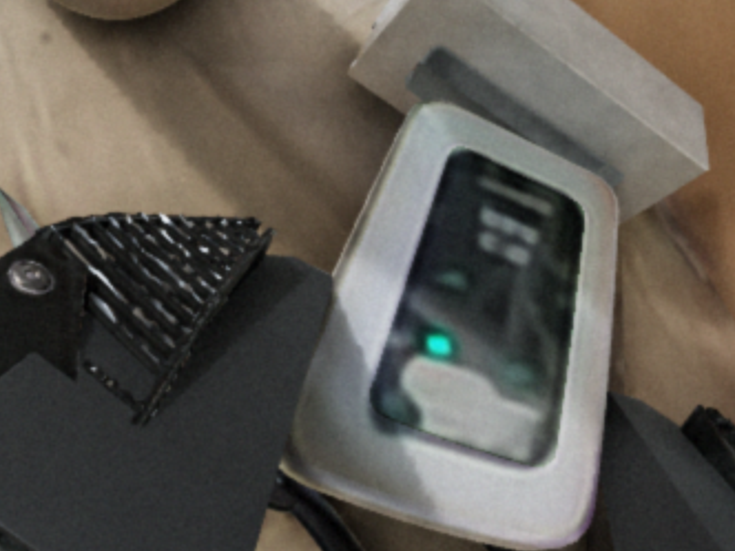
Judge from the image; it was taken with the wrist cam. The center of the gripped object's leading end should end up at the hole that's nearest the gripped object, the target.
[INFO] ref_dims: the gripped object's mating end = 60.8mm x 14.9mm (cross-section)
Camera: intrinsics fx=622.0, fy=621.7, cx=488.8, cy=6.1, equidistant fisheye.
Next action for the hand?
Roll the gripped object 11.1° clockwise, as seen from its back end. Shift the gripped object 6.4 mm to the near side. Then push it straight in.
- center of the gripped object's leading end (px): (513, 151)
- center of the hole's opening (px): (517, 133)
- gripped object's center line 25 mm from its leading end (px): (496, 223)
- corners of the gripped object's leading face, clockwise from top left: (438, 92), (607, 174), (579, 202), (418, 125)
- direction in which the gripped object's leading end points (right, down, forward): [0.19, -0.53, 0.83]
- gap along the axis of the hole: 0.5 mm
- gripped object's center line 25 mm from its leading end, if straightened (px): (497, 224)
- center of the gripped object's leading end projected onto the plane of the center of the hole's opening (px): (514, 149)
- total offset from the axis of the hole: 6.4 mm
